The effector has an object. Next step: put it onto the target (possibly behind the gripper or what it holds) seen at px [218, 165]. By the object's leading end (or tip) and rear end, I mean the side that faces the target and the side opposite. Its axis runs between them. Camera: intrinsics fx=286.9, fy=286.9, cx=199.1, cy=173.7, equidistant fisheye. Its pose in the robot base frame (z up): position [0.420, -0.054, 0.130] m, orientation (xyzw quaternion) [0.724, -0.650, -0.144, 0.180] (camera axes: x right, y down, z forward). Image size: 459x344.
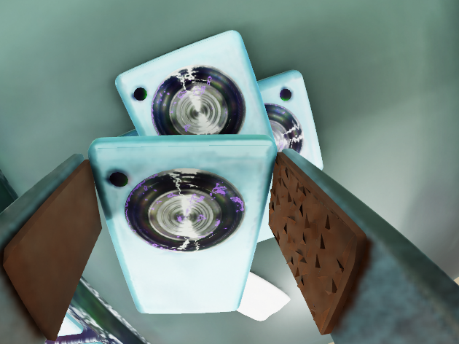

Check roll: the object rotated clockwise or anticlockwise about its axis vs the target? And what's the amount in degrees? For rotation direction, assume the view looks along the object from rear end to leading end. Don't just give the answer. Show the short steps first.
Across its leading end, its midline runs from [118, 247] to [252, 244]
Matched to the target, that would run from [127, 261] to [251, 229]
So it's rolled about 21° clockwise
Final answer: clockwise, 21 degrees
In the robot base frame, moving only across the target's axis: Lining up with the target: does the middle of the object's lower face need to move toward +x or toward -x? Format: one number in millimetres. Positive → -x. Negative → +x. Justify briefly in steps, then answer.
Move to the right ≈ 16.3 mm, along [0.17, -0.98, 0.00]
Move away from the viewer ≈ -23.5 mm, along [-0.98, -0.17, 0.00]
x: 16.3 × 0.17 + -23.5 × -0.98 = 25.8 mm
Final answer: -25.8
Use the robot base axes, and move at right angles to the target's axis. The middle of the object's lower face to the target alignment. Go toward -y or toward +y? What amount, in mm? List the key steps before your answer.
Move to the right ≈ 16.3 mm, along [0.17, -0.98, 0.00]
Move away from the viewer ≈ -23.5 mm, along [-0.98, -0.17, 0.00]
y: 16.3 × -0.98 + -23.5 × -0.17 = -12.0 mm
Final answer: -y, 12.0 mm
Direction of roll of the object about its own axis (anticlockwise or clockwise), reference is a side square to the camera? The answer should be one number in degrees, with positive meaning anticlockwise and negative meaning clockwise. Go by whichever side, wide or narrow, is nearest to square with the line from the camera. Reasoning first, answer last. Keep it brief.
Across its leading end, its midline runs from [118, 247] to [252, 244]
Square to the camera, that would run from [118, 246] to [252, 245]
So it's rolled about 1° anticlockwise
Final answer: 1
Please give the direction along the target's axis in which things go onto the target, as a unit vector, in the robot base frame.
[0.00, 0.00, -1.00]
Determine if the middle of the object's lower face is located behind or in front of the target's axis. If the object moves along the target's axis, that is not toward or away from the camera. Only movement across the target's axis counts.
behind
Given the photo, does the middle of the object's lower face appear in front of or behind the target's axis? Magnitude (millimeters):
behind, 23.5 mm
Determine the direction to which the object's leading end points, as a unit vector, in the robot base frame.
[0.19, 0.04, -0.98]
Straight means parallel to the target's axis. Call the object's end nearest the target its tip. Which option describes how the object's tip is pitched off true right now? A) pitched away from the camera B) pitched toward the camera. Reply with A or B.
B
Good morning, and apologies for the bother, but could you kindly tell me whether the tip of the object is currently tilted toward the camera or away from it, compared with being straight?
Toward
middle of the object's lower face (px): [185, 247]
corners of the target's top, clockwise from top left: [113, 80], [237, 30], [296, 230], [203, 261]
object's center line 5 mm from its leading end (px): [185, 257]
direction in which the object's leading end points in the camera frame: [-0.05, -0.62, 0.79]
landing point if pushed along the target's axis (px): [186, 211]
